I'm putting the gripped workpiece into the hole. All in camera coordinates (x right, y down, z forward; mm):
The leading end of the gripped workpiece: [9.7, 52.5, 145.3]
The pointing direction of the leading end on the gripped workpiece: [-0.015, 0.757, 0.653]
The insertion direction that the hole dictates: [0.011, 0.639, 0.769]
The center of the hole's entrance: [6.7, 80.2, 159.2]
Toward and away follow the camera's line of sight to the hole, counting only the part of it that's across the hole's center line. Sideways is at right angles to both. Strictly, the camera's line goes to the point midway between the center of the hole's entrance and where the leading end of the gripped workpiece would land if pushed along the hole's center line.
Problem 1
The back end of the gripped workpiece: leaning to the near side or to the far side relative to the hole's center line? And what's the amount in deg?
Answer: Far side, 9.6°
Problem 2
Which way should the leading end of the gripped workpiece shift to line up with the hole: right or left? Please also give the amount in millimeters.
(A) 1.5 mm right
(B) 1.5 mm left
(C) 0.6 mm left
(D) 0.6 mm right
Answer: B
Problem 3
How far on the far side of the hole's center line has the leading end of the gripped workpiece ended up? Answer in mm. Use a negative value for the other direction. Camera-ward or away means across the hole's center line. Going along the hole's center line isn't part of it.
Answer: +12.7
